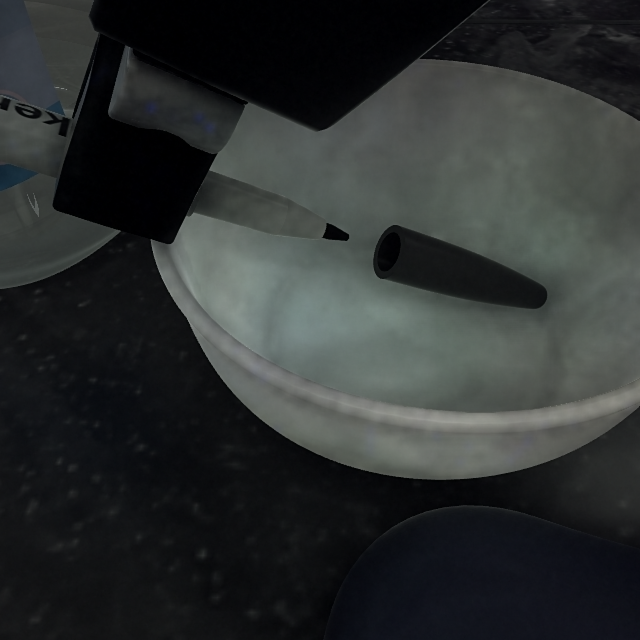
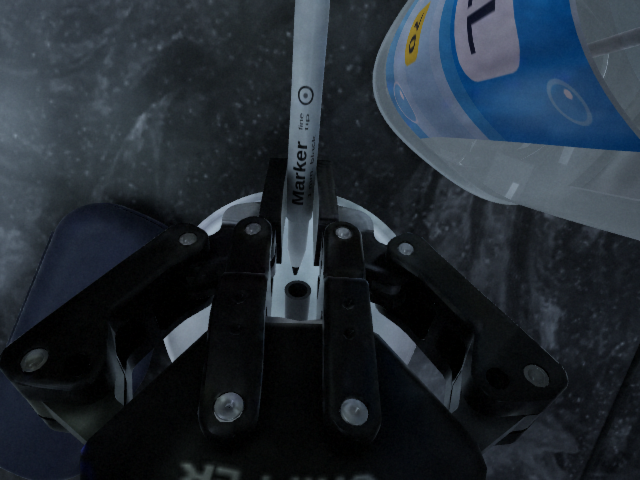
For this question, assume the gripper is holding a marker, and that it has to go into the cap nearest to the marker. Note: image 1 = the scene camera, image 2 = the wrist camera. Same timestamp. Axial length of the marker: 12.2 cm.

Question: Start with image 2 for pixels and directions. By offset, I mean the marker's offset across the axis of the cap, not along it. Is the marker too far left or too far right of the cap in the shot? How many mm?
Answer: Left, 1.6 mm
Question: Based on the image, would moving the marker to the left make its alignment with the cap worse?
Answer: Yes
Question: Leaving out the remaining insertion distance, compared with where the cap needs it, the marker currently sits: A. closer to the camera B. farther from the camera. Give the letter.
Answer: A
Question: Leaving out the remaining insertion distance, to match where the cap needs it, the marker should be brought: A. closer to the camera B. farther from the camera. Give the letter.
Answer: B
